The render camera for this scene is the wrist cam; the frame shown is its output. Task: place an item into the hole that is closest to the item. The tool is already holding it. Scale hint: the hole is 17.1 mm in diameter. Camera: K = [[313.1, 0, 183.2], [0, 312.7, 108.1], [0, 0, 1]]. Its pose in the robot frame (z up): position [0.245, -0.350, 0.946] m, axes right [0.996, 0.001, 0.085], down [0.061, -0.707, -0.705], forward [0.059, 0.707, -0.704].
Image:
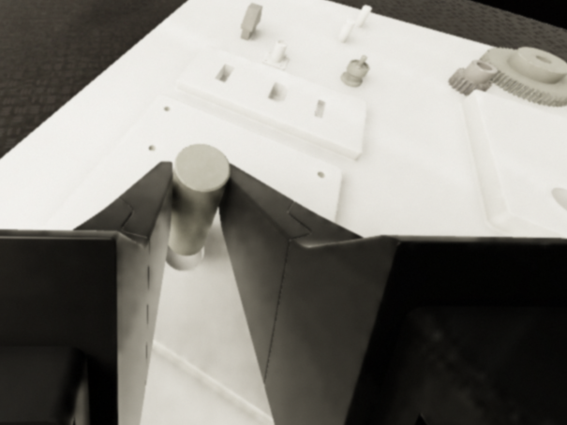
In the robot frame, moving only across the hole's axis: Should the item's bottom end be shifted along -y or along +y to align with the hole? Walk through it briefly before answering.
Move right ≈ 0.1 mm, along [0.98, -0.21, 0.00]
Move to the far side ≈ -2.1 mm, along [0.21, 0.98, 0.00]
y: 0.1 × -0.21 + -2.1 × 0.98 = -2.1 mm
So: -y

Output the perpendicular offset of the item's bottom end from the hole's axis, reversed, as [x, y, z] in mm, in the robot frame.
[-0.4, -2.1, 0.0]

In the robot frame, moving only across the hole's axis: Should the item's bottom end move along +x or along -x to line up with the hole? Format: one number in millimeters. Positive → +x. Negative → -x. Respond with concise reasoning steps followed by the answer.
Move right ≈ 0.1 mm, along [0.98, -0.21, 0.00]
Move to the far side ≈ -2.1 mm, along [0.21, 0.98, 0.00]
x: 0.1 × 0.98 + -2.1 × 0.21 = -0.3 mm
So: -0.3

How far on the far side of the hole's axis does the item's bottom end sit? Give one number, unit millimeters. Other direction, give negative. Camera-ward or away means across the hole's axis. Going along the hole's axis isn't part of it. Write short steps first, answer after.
Lower end at [185, 235], hole at [183, 248]
Gap along the axis ≈ 7.5 mm
Pushed straight in, it lands at [184, 242]
Its miss has a component of 5.2 px to the far side
Scale that way ≈ 2.44 px/mm
Offset = 5.2 / 2.44 = 2.1 mm
So: 2.1

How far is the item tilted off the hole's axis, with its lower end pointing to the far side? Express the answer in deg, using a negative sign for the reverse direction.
1

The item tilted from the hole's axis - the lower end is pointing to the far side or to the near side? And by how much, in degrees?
far side, 1°

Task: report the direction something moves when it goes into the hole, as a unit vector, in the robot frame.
[0.00, 0.00, -1.00]

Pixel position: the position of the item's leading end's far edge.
[189, 216]

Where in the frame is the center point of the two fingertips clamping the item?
[190, 177]

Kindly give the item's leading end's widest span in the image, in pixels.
41 px

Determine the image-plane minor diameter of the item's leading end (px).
39 px

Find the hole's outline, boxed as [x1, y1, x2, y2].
[162, 227, 204, 270]

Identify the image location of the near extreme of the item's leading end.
[181, 255]

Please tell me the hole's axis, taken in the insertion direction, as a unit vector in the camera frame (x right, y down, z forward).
[-0.08, 0.70, 0.70]

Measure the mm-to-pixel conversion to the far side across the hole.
2.5

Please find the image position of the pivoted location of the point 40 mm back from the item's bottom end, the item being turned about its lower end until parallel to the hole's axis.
[197, 180]

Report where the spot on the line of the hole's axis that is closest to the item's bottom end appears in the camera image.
[184, 240]

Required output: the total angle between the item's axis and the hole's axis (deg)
1°
